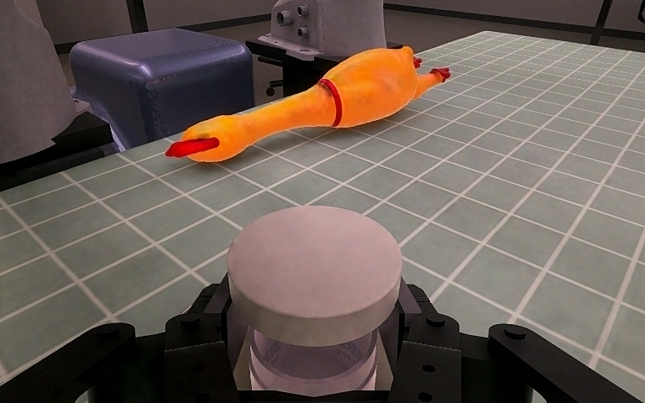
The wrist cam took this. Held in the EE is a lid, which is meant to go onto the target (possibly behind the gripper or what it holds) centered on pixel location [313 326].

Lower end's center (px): [314, 279]
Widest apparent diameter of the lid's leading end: 168 px
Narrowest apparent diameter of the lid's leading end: 116 px
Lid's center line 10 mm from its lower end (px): [315, 254]
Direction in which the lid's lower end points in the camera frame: [-0.02, 0.85, 0.52]
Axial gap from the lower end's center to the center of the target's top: 25.3 mm
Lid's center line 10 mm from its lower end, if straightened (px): [315, 254]
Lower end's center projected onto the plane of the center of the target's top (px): [314, 334]
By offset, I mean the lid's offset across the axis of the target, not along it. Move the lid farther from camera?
Yes
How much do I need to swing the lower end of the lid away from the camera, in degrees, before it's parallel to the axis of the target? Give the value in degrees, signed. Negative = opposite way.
+0.2
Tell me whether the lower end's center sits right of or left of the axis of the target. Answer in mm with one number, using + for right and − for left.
+0.3
